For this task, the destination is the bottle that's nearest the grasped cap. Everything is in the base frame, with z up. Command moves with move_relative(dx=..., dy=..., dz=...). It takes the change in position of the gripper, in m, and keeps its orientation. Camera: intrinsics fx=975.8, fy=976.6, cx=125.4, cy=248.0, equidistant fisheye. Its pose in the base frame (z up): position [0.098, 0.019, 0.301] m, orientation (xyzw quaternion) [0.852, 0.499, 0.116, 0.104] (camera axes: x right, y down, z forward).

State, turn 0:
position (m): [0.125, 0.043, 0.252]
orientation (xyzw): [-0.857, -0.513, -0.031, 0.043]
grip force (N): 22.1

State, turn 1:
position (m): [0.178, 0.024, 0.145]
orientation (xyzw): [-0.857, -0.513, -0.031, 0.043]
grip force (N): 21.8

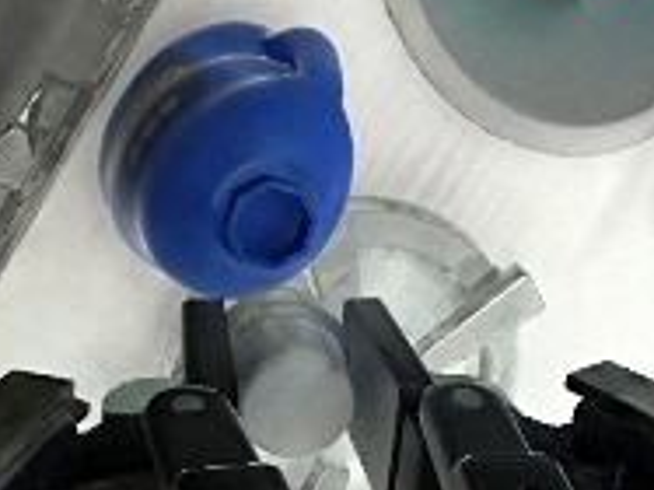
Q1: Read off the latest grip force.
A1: 21.8 N
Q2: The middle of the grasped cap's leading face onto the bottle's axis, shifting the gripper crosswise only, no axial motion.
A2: move_relative(dx=-0.009, dy=0.012, dz=0.000)
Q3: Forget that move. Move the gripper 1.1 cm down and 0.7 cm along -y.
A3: move_relative(dx=0.000, dy=-0.007, dz=-0.011)
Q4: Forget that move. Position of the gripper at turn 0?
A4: [0.125, 0.043, 0.252]
